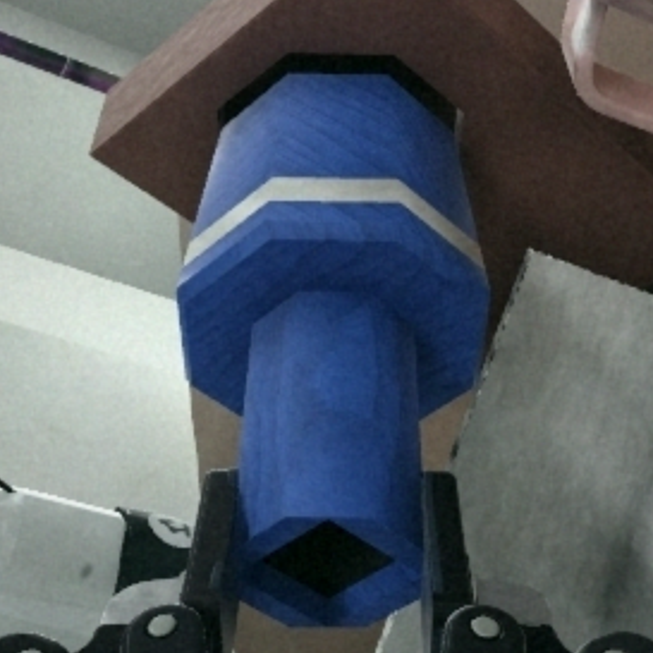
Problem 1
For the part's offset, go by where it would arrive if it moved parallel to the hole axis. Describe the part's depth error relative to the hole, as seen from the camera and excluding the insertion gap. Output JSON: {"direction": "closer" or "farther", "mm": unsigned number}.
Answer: {"direction": "farther", "mm": 3}
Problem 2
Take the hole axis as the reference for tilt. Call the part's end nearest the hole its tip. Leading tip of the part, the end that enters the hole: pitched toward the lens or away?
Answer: Away
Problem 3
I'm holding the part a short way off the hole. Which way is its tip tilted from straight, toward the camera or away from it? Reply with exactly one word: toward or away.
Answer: away
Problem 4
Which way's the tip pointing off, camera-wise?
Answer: Away from the camera.
